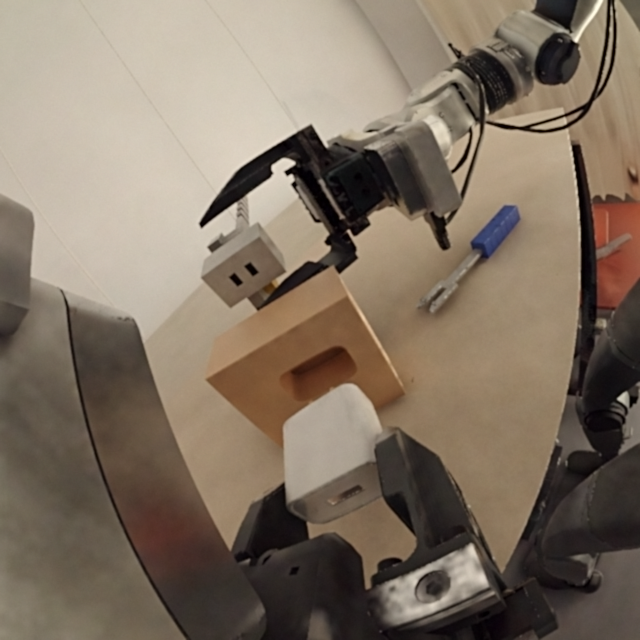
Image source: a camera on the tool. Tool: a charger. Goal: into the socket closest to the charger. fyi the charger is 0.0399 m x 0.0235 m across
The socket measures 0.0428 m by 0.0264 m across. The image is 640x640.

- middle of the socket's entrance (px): (318, 375)
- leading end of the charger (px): (323, 396)
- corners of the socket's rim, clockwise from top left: (273, 378), (340, 340), (361, 372), (299, 405)
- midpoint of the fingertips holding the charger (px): (340, 458)
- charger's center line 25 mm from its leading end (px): (330, 430)
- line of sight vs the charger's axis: 38 degrees
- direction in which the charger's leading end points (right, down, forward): [-0.11, -0.39, 0.91]
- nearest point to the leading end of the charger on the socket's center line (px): (324, 403)
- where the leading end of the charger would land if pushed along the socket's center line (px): (317, 368)
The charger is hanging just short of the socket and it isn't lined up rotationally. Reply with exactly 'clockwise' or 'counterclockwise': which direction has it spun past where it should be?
counterclockwise
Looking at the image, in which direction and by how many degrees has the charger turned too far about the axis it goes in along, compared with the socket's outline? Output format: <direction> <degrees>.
counterclockwise 5
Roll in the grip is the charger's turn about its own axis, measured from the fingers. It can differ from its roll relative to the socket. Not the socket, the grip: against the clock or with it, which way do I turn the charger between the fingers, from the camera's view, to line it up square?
with
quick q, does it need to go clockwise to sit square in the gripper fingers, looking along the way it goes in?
yes
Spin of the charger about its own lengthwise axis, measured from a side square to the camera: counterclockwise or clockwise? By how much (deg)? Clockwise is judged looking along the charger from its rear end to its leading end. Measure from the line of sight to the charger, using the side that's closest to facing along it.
27 degrees counterclockwise
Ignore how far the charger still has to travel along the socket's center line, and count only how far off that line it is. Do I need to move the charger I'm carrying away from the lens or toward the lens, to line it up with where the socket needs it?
I need to move it away from the lens.
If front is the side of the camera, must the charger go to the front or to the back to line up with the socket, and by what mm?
To the back, 5.1 mm.
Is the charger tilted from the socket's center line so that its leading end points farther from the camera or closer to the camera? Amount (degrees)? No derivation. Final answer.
7 degrees farther
